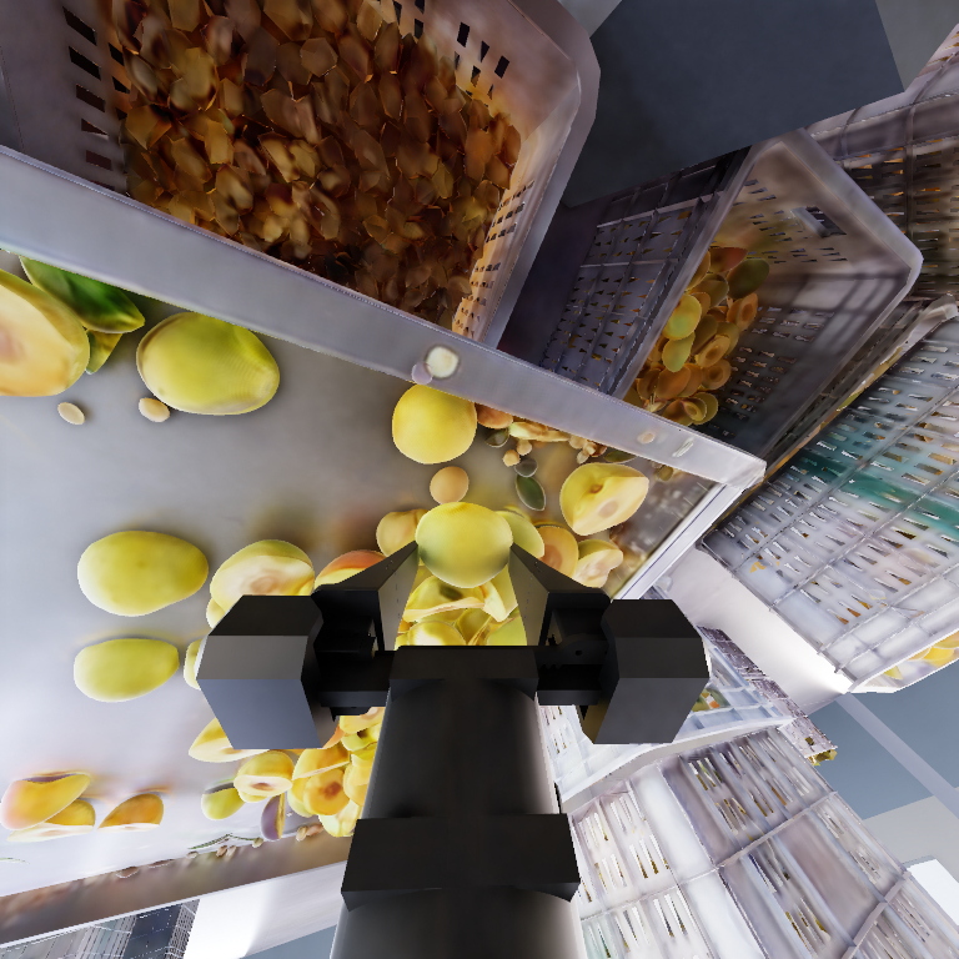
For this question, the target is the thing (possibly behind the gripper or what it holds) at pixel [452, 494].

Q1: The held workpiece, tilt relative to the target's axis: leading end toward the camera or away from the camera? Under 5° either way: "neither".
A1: Away
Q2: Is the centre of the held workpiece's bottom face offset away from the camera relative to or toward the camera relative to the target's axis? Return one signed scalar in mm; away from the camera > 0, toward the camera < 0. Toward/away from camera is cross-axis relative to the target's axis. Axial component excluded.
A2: 6.8
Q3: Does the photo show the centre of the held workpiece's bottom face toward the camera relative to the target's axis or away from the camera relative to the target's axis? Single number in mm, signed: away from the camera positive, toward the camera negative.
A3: 6.8
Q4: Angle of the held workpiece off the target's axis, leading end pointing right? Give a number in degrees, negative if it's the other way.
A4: 10
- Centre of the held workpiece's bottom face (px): [463, 539]
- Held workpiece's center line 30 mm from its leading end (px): [463, 571]
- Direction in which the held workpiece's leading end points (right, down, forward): [-0.04, -0.44, 0.90]
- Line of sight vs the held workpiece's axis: 37°
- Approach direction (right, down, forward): [-0.24, -0.55, 0.80]
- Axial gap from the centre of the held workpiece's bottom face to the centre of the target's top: 41.7 mm
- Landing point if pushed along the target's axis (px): [453, 501]
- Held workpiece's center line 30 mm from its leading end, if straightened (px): [473, 575]
